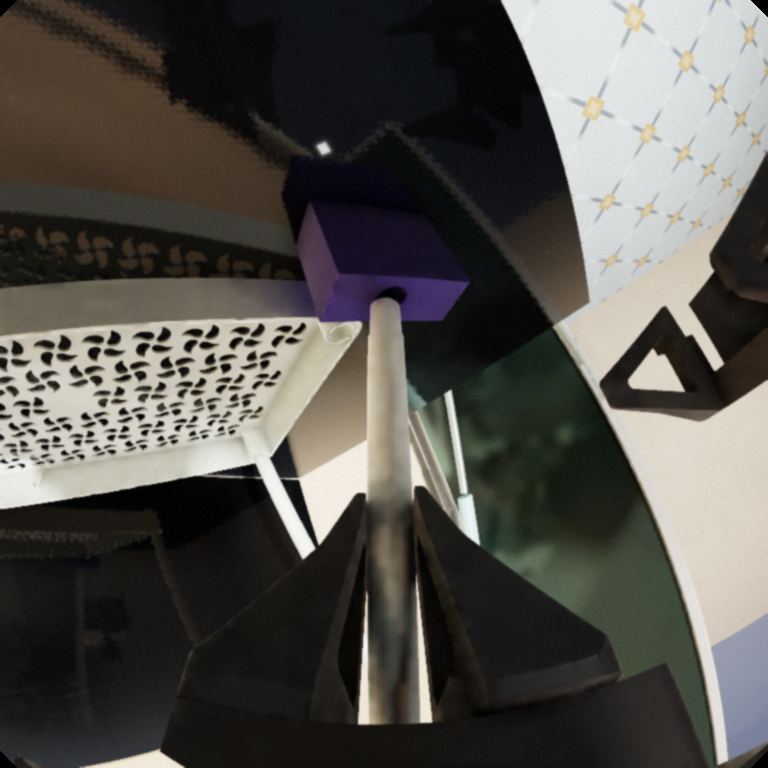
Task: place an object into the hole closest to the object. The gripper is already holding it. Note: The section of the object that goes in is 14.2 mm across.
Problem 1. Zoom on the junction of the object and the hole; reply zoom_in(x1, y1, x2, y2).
zoom_in(330, 260, 480, 410)
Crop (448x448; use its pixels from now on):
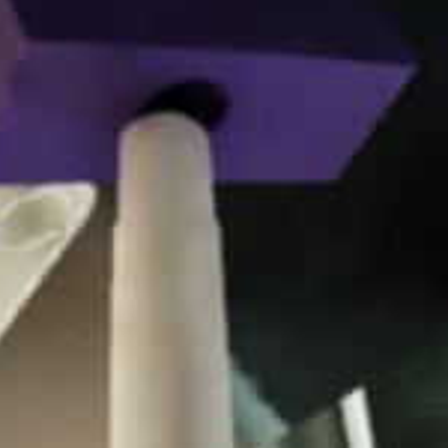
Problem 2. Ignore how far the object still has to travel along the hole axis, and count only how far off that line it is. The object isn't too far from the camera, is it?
No, it isn't.
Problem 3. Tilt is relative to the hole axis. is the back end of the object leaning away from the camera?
no
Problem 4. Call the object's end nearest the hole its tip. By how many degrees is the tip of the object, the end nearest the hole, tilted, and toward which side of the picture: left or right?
16° to the right
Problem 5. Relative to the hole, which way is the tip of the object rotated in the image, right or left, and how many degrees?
Right, 16 degrees
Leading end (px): (164, 139)
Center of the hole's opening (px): (181, 115)
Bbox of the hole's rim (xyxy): [132, 78, 229, 150]
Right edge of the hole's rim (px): (229, 94)
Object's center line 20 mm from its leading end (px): (167, 249)
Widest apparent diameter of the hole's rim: 103 px
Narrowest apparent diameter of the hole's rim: 62 px
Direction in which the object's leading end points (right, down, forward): [-0.02, -0.86, 0.52]
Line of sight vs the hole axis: 53°
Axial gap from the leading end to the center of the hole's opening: 4.9 mm
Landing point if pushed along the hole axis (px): (153, 115)
